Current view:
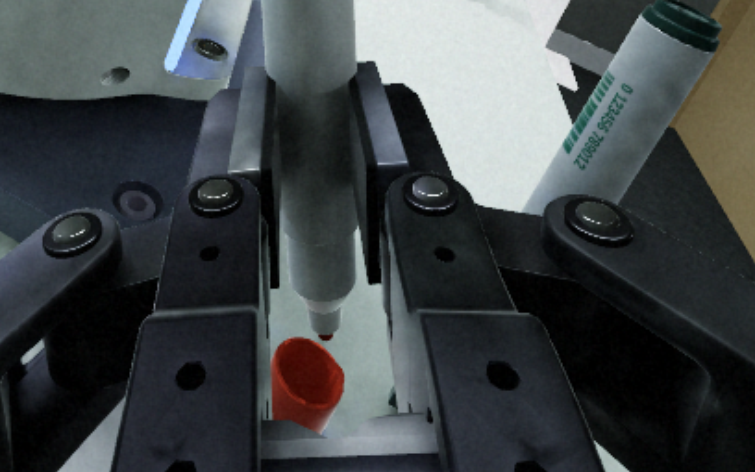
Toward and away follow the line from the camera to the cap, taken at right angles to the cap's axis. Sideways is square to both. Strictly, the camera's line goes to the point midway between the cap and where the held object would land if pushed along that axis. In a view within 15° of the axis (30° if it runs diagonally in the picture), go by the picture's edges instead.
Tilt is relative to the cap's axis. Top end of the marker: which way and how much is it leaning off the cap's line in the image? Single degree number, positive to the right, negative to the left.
-23°
